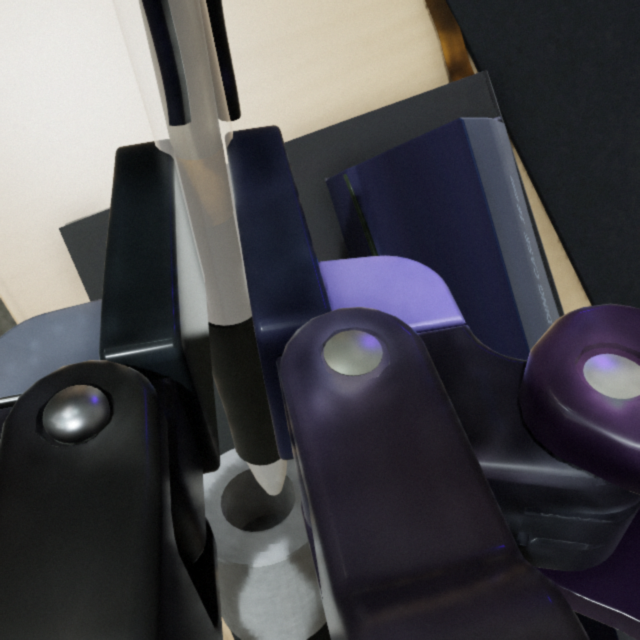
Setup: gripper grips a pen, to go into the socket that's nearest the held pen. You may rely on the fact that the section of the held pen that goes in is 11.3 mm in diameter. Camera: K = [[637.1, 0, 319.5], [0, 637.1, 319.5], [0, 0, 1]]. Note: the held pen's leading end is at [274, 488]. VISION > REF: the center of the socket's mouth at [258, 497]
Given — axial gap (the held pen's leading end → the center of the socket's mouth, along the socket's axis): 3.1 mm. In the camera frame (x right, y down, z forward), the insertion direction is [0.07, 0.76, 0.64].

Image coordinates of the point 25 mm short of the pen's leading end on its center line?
[258, 419]
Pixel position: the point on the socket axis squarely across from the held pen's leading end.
[256, 489]
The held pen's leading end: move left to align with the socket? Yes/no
Yes
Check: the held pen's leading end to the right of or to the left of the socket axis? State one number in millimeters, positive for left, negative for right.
-3.8
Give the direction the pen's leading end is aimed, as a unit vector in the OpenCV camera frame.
[0.07, 0.71, 0.70]
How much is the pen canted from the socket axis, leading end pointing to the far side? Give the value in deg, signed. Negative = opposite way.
5
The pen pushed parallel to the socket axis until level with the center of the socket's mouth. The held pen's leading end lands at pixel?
[275, 496]
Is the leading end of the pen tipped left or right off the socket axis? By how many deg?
Right, 1 degree
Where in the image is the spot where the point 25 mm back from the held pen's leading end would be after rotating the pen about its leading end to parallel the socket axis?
[258, 410]
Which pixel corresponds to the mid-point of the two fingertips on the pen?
[209, 201]
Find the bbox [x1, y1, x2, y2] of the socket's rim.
[220, 466, 295, 531]
